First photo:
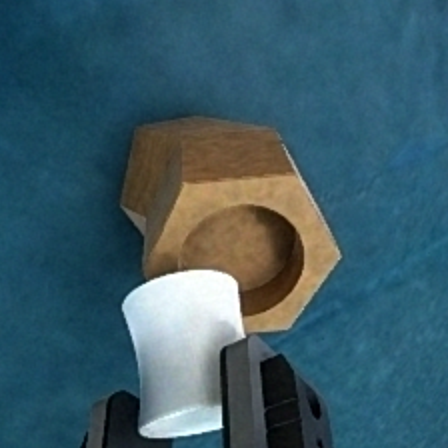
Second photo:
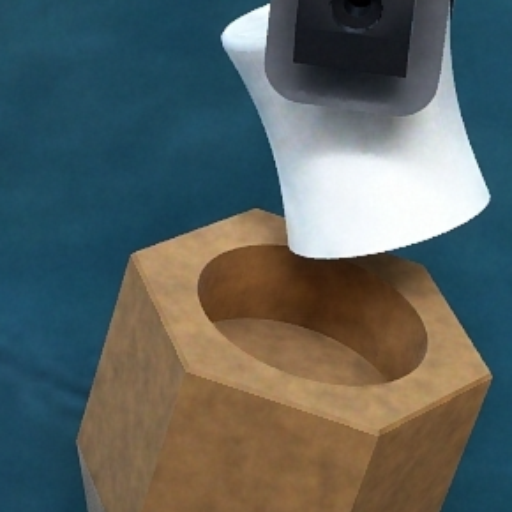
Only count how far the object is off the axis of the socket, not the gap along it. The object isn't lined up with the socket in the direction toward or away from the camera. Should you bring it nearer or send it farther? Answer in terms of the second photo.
Nearer

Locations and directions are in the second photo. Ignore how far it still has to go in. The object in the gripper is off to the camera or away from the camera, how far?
Away from the camera, 15 mm.

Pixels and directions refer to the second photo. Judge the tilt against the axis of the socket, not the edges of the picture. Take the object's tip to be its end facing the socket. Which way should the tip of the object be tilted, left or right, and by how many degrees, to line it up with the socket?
Left, 32 degrees

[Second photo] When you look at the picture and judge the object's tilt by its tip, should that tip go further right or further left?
The tip should go further left.

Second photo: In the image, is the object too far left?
No

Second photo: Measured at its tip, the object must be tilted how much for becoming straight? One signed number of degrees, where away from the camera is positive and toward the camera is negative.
+10°
